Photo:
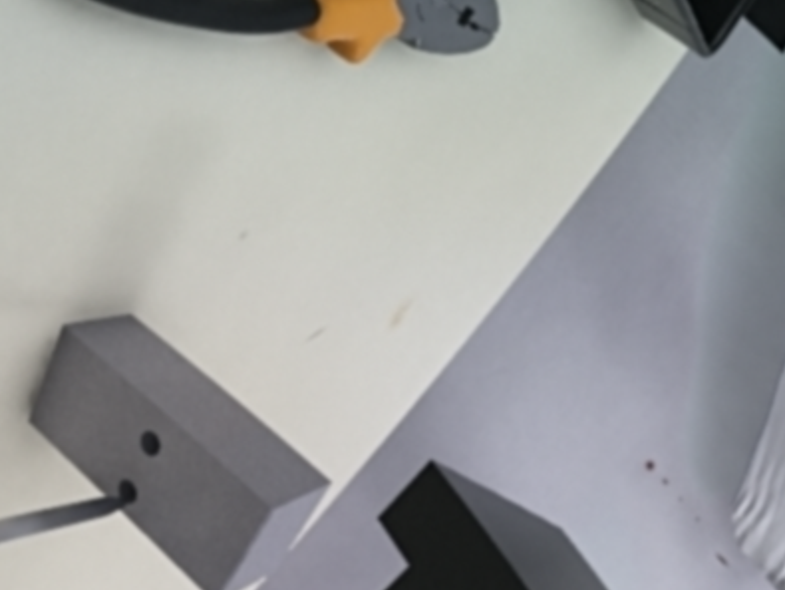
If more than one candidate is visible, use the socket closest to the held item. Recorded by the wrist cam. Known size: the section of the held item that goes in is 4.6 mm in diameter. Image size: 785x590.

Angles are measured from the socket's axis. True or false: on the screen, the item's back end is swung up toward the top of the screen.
True

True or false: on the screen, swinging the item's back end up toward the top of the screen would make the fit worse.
True

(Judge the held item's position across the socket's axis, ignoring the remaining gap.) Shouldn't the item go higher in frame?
Yes

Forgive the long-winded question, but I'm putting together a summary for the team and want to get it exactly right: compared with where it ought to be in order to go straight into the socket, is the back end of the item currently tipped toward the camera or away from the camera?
Toward

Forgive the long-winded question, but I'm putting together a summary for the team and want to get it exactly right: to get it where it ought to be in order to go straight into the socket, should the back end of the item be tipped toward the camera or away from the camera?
Away

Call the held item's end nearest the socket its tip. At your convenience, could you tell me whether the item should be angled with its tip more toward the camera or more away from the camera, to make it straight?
Toward
